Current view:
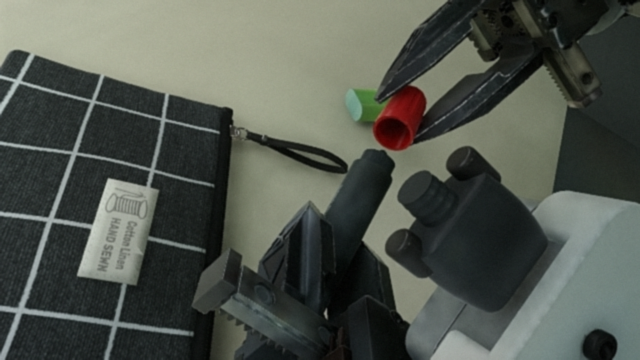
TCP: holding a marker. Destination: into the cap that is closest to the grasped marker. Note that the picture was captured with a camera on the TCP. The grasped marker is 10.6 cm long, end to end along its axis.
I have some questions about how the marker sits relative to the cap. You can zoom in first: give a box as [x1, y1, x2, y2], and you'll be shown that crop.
[290, 80, 450, 240]
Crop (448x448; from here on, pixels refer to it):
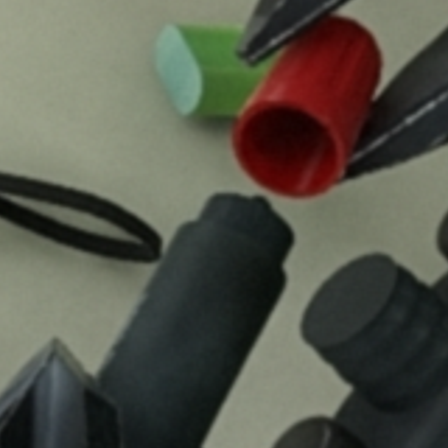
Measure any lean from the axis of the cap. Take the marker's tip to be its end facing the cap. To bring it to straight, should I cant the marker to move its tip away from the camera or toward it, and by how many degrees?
Tip away from the camera, 20°
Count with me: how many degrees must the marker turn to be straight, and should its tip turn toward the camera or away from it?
20 degrees, away from the camera.
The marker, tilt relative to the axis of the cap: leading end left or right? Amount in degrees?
1° right
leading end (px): (263, 198)
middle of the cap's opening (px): (287, 149)
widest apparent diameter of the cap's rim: 102 px
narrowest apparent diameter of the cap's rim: 80 px
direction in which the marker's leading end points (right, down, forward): [0.47, -0.79, 0.39]
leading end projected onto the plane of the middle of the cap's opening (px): (286, 153)
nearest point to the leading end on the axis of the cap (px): (264, 194)
